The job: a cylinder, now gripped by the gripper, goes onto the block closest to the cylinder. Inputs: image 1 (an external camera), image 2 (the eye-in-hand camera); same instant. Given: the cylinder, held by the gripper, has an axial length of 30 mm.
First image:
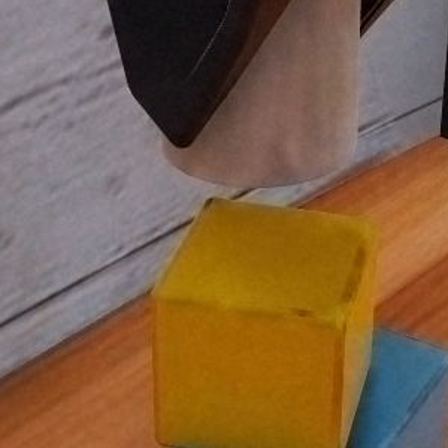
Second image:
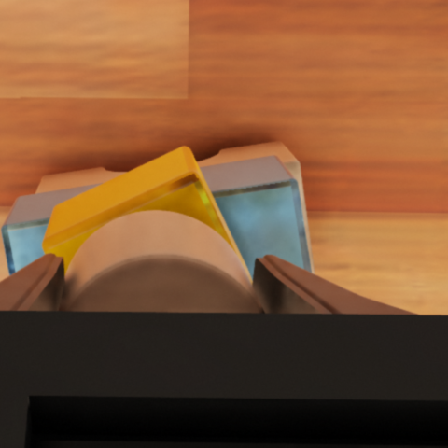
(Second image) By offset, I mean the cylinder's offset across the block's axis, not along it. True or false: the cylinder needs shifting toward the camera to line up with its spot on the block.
False

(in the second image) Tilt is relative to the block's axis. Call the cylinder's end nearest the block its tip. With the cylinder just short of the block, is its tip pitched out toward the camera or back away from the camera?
Back away from the camera
